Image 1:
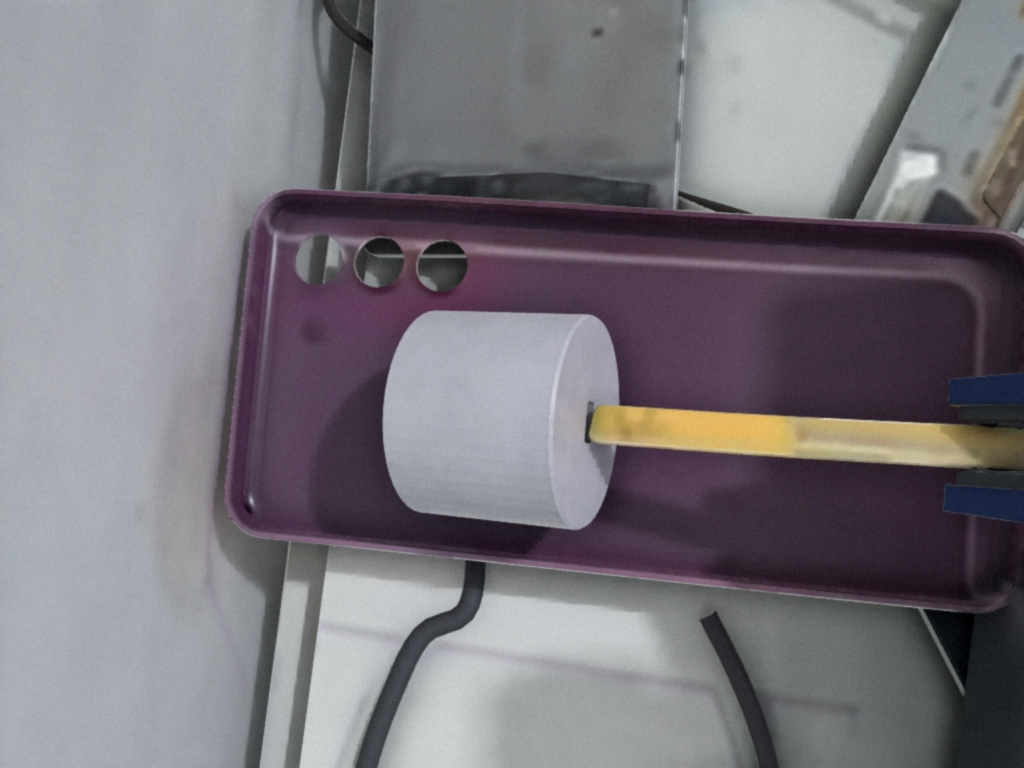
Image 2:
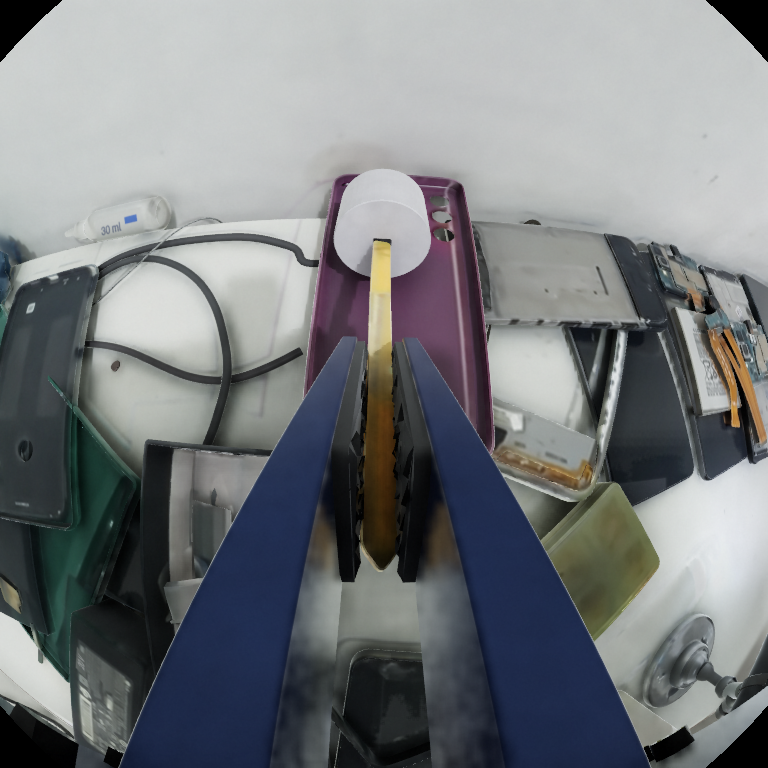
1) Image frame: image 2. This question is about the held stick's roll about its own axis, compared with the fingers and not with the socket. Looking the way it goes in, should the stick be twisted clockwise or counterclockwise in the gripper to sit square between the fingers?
It should be twisted counterclockwise in the gripper.

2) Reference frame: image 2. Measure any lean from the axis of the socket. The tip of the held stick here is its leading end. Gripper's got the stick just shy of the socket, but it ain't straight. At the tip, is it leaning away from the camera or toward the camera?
Away

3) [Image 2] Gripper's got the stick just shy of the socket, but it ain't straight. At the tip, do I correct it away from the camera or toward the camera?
Toward

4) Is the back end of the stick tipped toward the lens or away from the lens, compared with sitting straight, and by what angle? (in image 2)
Toward the lens, 7°
